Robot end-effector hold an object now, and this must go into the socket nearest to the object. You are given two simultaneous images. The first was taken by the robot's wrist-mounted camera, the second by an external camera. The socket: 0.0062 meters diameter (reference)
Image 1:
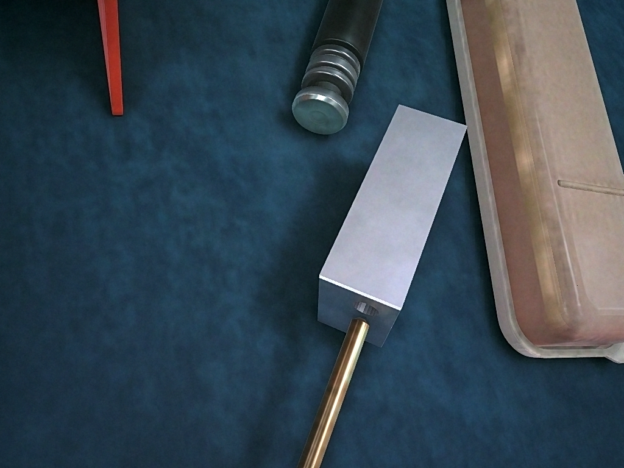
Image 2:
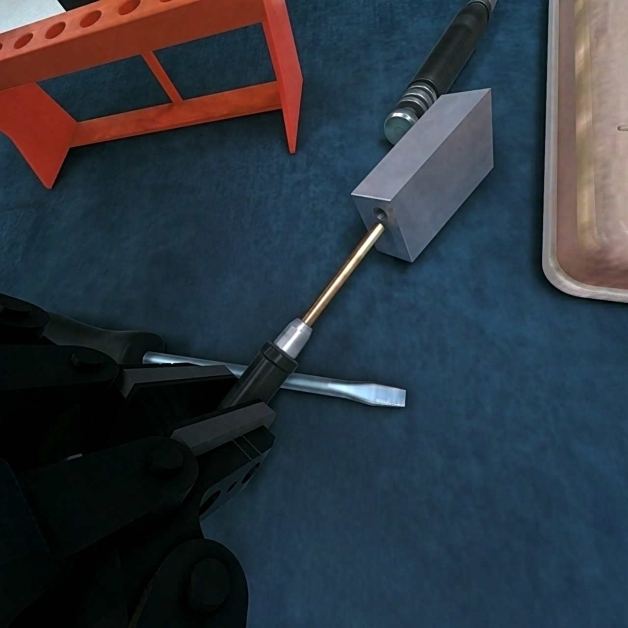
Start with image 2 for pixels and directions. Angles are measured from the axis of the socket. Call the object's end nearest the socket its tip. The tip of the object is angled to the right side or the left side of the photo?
It is angled to the left side.

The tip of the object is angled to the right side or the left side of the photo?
It is angled to the left side.

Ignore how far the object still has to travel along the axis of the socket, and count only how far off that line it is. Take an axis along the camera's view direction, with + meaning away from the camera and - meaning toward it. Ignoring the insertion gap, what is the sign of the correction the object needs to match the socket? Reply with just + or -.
-

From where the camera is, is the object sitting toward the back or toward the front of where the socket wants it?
back

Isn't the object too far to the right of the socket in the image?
Yes

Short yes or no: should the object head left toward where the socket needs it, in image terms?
Yes

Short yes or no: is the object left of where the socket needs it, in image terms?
No
